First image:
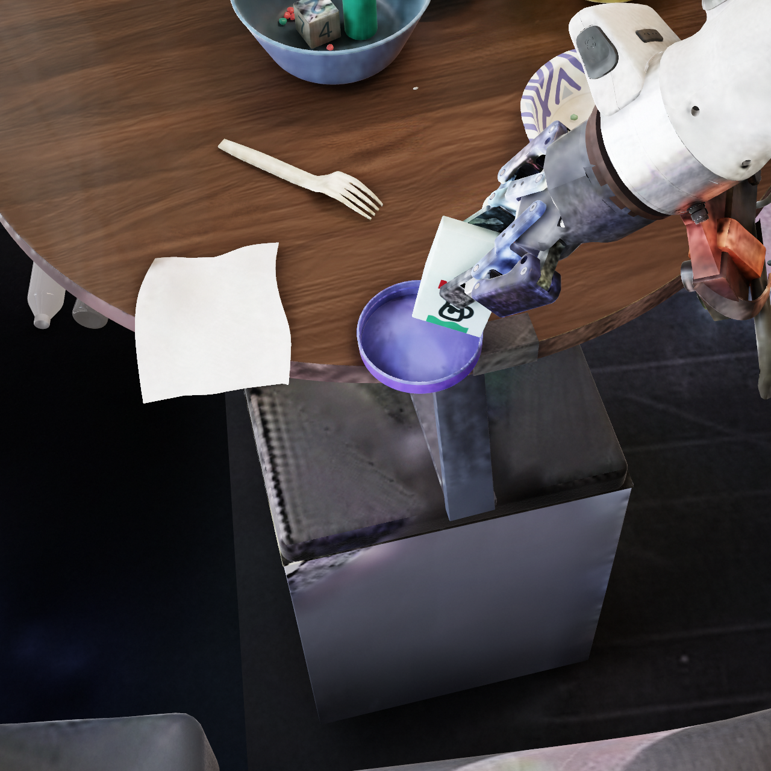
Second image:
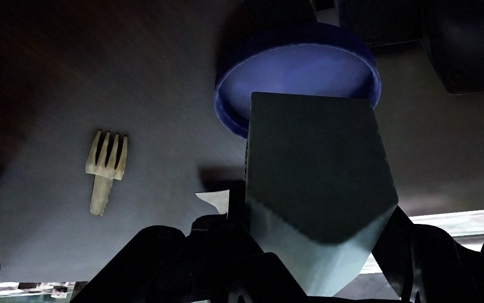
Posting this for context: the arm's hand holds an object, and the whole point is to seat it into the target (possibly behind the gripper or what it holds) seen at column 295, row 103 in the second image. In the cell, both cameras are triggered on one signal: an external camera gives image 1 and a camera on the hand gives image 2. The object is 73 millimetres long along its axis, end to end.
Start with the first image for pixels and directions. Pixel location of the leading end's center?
(452, 300)
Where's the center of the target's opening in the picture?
(419, 330)
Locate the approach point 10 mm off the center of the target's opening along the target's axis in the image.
(419, 323)
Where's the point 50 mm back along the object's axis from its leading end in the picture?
(469, 257)
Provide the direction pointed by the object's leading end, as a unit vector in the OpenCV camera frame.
[-0.19, 0.53, 0.83]
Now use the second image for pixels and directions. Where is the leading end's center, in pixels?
(301, 137)
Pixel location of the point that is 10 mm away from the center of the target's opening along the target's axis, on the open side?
(297, 117)
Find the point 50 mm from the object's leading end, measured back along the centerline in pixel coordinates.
(310, 228)
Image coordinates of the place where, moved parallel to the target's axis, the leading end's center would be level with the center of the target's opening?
(295, 74)
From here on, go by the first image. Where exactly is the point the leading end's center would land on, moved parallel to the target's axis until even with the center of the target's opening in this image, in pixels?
(451, 331)
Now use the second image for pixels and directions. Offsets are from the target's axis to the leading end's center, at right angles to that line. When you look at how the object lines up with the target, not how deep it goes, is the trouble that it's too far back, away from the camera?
No
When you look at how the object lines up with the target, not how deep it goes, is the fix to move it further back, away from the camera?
Yes
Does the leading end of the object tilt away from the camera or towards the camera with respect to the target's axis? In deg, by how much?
away, 13 degrees
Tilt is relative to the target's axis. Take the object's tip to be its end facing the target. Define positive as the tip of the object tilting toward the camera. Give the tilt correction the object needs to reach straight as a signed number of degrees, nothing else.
13
